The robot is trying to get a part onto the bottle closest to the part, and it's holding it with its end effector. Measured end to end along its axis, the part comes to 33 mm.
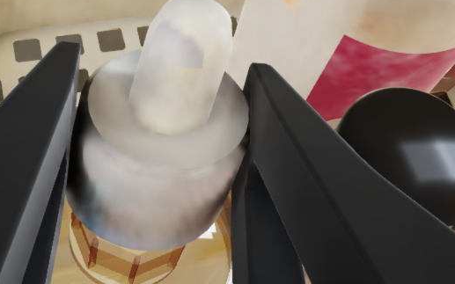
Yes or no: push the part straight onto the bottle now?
No. Tilt the part's rear end 15° towards the camera, pivoting on its leading end. Shift the part 1.5 mm towards the camera. Then guide it straight on.
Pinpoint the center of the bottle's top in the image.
(137, 200)
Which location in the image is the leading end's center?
(146, 179)
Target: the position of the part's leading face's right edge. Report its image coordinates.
(226, 197)
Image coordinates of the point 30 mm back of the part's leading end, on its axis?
(177, 32)
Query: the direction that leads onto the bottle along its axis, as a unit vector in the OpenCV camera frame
[-0.18, 0.49, 0.85]
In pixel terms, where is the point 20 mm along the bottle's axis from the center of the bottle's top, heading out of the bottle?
(150, 147)
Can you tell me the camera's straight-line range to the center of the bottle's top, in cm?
11.8 cm
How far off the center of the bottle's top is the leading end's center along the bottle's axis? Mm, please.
5.5 mm
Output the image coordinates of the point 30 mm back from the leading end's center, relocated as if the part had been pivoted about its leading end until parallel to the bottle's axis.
(171, 82)
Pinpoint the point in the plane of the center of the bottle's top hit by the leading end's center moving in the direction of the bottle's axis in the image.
(143, 192)
